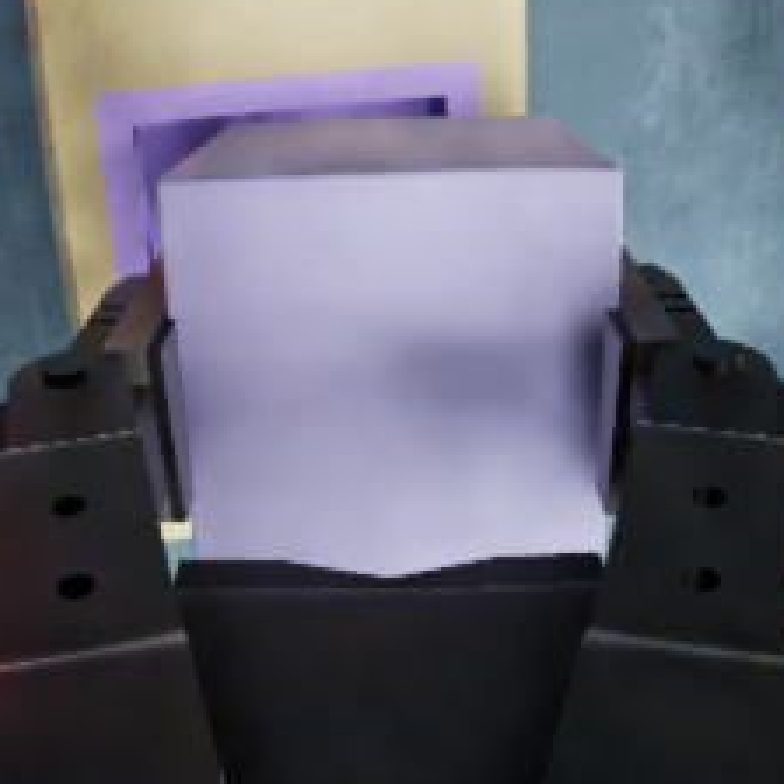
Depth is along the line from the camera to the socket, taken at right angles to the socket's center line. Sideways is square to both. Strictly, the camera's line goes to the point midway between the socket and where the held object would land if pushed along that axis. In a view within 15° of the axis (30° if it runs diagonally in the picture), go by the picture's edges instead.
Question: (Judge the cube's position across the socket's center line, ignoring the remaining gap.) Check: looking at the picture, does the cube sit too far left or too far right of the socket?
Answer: Too far right

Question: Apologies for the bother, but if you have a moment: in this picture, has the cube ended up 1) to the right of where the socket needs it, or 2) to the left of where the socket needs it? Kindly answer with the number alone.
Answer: 1

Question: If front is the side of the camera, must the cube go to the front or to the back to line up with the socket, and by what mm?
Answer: To the front, 5.2 mm.

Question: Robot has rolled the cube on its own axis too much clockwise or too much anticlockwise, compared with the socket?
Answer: clockwise

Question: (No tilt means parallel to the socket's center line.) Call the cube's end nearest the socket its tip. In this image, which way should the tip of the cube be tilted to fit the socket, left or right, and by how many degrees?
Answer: Left, 9 degrees

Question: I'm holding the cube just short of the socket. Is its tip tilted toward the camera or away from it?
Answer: Away from the camera.

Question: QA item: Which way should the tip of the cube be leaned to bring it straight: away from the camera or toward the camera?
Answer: The tip should be leaned 10° toward the camera.

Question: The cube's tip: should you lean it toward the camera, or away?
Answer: toward
